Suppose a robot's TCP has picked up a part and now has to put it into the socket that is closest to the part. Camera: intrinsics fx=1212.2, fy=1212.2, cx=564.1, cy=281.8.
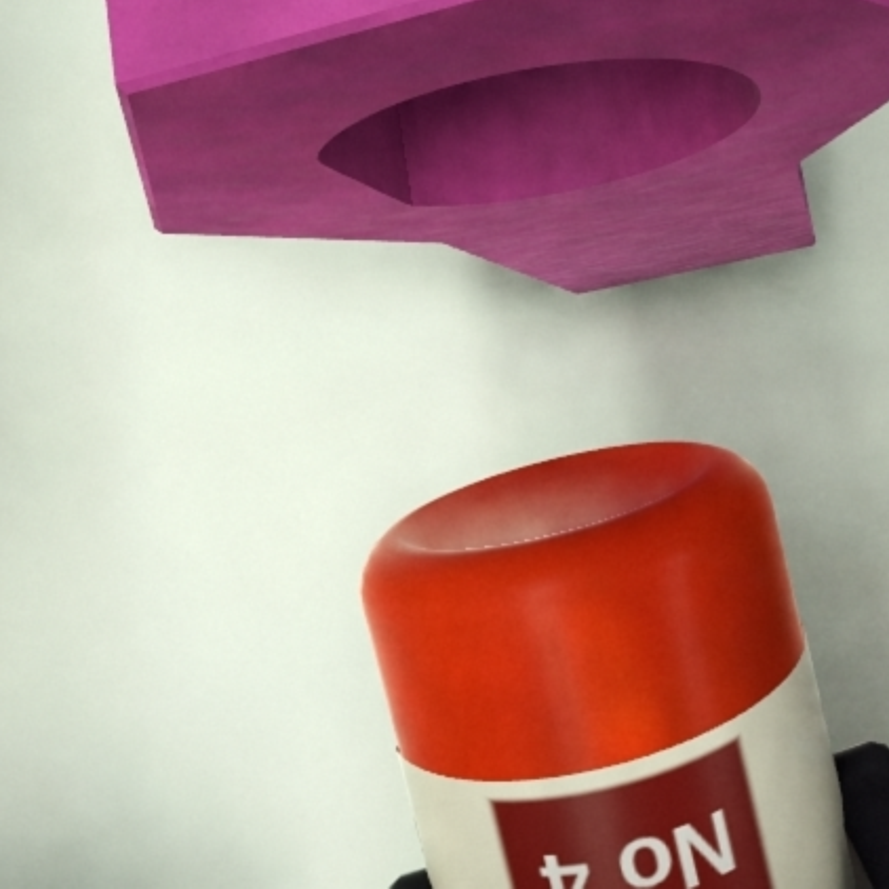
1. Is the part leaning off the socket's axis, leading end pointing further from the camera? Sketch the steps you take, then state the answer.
If it were straight, the part would be seen about 90° from end-on
It's seen about 103° from end-on
Its rear end leans 103 - 90 = 13° further from the camera, so its leading end points nearer to the camera
Answer: no
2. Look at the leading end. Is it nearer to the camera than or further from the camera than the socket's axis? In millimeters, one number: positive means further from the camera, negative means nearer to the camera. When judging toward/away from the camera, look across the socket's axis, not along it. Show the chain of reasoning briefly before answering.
Leading end at (552, 491), socket at (538, 143)
Gap along the axis ≈ 28.6 mm
Pushed straight in, it lands at (495, 142)
Its miss has a component of 8.4 px nearer to the camera
Scale that way ≈ 3.42 px/mm
Offset = 8.4 / 3.42 = 2.5 mm
Answer: -2.5
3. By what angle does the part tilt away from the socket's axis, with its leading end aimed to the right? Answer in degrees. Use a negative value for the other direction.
-5
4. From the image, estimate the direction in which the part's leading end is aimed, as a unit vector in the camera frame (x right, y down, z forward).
[-0.24, -0.97, -0.06]
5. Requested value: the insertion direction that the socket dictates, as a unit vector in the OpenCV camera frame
[-0.16, -0.97, 0.17]
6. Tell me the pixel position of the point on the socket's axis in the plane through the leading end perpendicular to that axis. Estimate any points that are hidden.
(596, 483)
